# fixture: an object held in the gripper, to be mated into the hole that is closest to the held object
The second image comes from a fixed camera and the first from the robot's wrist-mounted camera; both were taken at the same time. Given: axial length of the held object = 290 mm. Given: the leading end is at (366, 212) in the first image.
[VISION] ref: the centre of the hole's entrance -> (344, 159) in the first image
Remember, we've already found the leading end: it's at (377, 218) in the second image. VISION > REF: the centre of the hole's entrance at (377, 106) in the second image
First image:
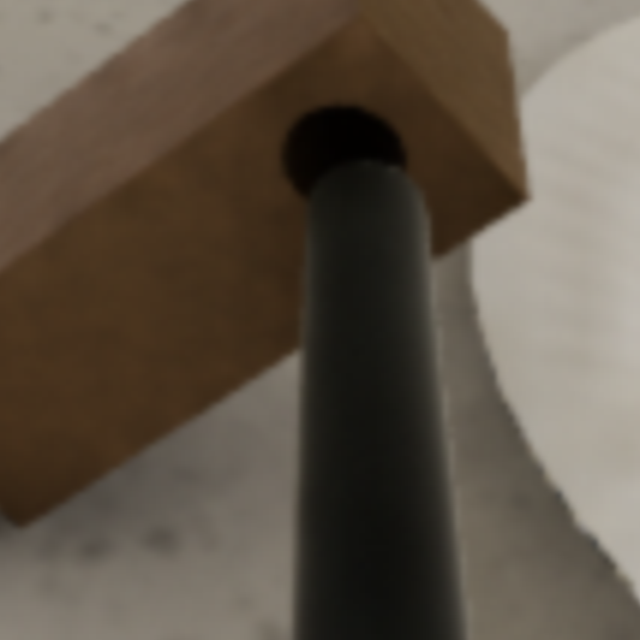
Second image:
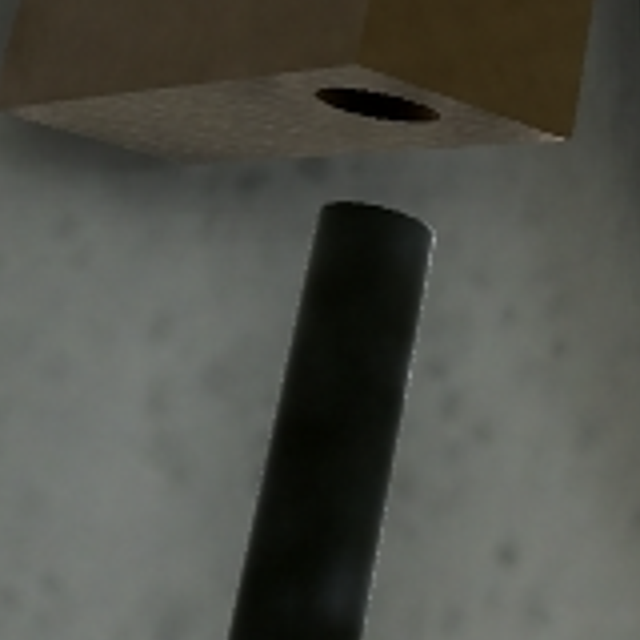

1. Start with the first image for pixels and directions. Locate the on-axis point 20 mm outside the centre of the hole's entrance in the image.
(338, 293)

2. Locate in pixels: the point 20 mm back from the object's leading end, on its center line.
(368, 338)

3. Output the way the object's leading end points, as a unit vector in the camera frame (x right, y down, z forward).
[0.00, -0.34, 0.94]

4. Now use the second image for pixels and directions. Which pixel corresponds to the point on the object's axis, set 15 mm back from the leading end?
(339, 402)

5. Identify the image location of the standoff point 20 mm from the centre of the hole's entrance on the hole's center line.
(329, 343)

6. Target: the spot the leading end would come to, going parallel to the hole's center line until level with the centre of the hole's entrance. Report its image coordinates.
(399, 107)

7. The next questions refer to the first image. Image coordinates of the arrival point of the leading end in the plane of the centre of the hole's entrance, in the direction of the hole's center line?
(367, 152)

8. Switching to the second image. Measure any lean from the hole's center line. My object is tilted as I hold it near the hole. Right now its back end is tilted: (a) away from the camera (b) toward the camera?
b

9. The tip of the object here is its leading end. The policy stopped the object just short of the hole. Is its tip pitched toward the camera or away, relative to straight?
Its tip is pitched away from the camera.

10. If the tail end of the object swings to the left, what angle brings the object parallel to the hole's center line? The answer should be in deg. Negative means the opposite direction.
-1

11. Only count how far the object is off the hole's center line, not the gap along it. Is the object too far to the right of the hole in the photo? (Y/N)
Y

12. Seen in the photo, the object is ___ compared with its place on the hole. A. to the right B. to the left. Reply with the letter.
A

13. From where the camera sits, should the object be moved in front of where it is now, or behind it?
behind

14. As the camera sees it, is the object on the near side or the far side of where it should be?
the near side
